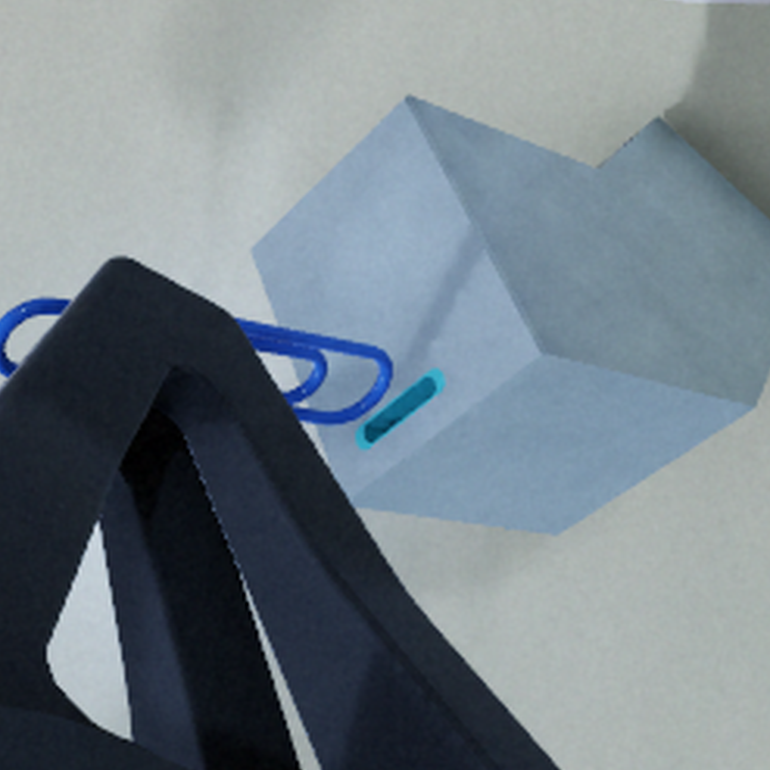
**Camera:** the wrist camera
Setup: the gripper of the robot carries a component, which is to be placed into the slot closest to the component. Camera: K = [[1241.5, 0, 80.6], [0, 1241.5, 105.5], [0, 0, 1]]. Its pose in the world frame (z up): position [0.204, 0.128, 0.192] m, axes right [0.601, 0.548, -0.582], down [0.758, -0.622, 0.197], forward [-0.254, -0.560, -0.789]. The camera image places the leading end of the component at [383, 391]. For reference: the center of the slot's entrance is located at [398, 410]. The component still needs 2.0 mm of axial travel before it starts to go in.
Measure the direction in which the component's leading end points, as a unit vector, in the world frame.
[0.54, 0.01, -0.84]

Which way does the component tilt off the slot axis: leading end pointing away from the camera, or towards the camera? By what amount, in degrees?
away, 1°

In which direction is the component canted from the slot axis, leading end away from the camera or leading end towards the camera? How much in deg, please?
away, 1°

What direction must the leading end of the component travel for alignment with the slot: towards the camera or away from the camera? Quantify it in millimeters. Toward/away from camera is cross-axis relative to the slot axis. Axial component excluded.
towards, 0.8 mm

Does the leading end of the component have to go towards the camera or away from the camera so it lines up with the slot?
towards

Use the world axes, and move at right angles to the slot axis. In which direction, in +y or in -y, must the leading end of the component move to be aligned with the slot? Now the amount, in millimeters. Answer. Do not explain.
-y, 0.4 mm

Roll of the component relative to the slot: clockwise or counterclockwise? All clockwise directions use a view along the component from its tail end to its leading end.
counterclockwise

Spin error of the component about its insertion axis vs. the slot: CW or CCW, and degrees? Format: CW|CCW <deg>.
CCW 17

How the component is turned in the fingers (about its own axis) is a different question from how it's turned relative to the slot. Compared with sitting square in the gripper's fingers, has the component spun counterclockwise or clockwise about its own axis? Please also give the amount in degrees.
counterclockwise, 14°

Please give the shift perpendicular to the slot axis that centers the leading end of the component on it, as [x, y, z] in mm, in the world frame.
[1.5, -0.4, 1.0]
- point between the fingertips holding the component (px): [137, 325]
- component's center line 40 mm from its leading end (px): [91, 341]
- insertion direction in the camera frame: [0.82, 0.26, 0.51]
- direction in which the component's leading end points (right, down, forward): [0.82, 0.24, 0.52]
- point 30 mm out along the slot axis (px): [190, 368]
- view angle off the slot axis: 42°
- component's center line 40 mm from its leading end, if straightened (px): [91, 329]
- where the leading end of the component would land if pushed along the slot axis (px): [395, 393]
